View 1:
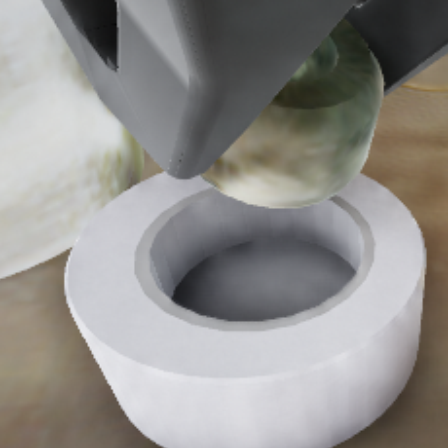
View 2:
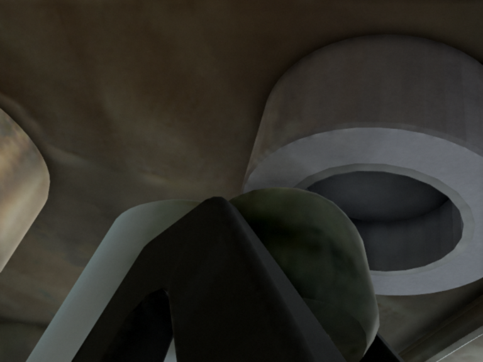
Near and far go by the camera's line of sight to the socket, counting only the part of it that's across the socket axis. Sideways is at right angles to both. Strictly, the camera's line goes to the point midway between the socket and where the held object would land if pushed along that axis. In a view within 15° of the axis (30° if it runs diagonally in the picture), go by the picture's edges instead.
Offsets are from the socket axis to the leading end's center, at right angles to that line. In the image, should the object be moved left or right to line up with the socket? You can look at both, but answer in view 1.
Left
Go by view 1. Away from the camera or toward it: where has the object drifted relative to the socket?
Away from it
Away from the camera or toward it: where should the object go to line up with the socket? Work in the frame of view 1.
Toward it
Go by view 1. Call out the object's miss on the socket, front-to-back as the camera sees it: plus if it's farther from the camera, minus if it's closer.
+13.1 mm
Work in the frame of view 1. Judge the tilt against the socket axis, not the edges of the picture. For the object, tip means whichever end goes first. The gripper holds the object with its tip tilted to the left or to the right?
The tip is tilted to the left.
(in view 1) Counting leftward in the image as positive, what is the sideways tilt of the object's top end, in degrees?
-7.8°
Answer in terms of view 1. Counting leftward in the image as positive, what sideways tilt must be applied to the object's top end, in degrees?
7.8°
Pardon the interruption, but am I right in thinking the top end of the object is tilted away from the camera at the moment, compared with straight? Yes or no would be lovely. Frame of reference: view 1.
No
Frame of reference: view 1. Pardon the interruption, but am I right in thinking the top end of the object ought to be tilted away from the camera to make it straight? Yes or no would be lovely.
Yes
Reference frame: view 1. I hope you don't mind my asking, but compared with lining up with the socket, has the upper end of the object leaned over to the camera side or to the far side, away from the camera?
Camera side
